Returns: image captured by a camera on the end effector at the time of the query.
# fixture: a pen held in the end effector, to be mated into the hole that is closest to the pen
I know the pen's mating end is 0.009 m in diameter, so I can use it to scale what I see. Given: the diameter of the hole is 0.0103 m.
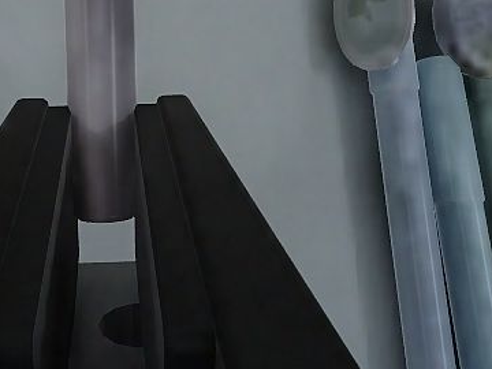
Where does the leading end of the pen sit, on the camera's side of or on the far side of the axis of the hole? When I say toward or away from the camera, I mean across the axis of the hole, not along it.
far side
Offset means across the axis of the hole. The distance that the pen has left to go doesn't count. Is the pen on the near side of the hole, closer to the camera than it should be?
No
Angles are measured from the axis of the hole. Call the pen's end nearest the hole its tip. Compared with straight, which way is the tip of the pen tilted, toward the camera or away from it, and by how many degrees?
Toward the camera, 6°
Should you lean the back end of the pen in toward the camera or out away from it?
toward
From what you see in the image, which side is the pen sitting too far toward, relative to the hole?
The left
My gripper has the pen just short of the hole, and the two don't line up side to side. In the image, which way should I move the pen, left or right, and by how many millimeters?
Right, 4.1 mm
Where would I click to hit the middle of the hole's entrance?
(143, 323)
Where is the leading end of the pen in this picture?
(106, 216)
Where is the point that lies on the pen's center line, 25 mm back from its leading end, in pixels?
(99, 20)
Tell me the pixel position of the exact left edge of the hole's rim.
(98, 325)
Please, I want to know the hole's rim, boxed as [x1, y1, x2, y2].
[98, 303, 188, 347]
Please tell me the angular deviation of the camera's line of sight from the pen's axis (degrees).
79 degrees
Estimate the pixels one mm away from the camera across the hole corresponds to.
4.3
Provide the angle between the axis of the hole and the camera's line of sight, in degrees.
63 degrees
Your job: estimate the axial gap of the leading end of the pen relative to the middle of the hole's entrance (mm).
10.3 mm
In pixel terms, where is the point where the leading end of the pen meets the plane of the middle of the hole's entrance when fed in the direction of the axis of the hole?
(108, 296)
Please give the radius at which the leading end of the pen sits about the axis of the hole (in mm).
8.4 mm
